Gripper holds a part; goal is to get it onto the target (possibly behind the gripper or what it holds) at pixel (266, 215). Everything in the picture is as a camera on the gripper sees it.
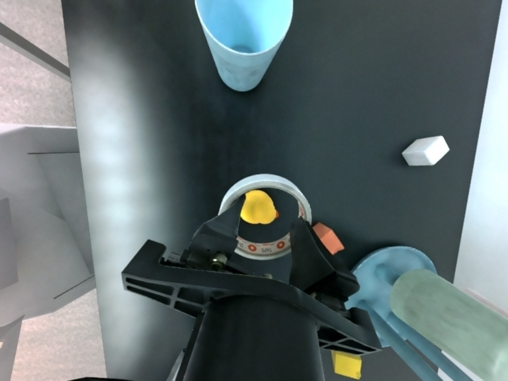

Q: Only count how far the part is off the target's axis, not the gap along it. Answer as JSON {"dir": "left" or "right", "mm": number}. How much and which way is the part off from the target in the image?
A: {"dir": "left", "mm": 7}

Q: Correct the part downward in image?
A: Yes

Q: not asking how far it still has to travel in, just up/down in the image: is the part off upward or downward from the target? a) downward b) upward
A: b

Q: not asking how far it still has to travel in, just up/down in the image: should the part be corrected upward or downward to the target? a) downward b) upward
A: a

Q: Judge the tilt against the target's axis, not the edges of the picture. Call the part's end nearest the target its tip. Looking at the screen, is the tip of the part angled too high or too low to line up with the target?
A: Too high

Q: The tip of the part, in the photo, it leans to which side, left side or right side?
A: right
